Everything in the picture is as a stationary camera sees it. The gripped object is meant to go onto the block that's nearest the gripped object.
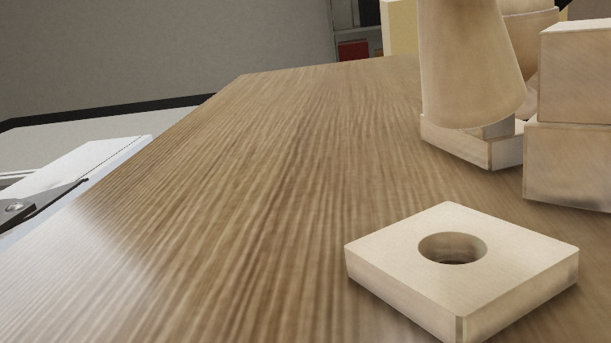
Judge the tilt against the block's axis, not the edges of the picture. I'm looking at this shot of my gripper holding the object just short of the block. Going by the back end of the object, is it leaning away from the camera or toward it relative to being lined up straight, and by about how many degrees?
Toward the camera, 17°

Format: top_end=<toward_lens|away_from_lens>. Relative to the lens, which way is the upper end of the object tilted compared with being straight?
top_end=toward_lens

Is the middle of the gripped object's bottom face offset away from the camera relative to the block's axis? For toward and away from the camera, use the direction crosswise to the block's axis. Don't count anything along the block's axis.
Yes

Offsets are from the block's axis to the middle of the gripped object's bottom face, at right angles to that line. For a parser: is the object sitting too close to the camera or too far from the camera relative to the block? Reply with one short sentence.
It is too far from the camera.

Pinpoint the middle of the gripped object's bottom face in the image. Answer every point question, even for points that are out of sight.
x=473, y=101

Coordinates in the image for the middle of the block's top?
x=453, y=246

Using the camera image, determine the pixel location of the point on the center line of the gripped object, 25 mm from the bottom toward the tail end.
x=454, y=5

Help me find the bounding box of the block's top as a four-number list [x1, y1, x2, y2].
[341, 199, 582, 319]

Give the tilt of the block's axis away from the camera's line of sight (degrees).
60°

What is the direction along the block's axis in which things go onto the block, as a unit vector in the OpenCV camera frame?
[0.14, 0.93, 0.34]

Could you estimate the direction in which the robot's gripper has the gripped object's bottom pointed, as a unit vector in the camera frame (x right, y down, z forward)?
[0.35, 0.77, 0.53]

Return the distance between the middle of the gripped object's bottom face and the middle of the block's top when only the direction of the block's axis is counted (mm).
39.7 mm

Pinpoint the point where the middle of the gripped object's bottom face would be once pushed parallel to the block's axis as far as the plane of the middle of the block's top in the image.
x=475, y=243
